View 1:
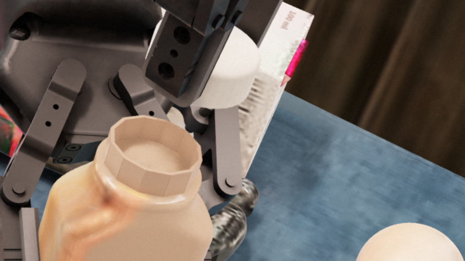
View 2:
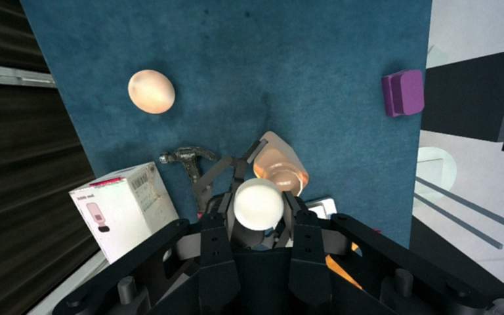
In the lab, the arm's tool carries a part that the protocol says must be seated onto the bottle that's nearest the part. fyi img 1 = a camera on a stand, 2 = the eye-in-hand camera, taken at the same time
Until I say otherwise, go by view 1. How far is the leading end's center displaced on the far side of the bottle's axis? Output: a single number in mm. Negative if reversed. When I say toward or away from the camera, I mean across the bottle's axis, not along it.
24
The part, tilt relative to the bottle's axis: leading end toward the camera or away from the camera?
away
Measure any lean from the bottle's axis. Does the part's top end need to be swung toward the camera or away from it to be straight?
The top end needs to be swung away from the camera.
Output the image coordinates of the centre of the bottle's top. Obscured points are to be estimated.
(156, 143)
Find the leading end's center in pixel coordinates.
(197, 75)
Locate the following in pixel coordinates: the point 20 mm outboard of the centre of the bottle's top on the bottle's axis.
(172, 100)
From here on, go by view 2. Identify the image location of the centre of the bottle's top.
(283, 186)
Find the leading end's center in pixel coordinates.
(258, 199)
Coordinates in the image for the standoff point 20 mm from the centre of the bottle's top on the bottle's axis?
(286, 196)
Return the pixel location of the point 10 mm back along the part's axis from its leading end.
(258, 205)
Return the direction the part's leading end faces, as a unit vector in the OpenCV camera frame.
[0.01, -0.27, 0.96]
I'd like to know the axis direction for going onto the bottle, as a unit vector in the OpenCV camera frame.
[0.06, -0.28, 0.96]
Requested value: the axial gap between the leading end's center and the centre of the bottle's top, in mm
20 mm
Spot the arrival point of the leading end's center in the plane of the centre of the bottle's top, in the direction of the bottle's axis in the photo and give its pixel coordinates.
(259, 189)
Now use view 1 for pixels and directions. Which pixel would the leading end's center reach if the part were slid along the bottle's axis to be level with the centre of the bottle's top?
(182, 116)
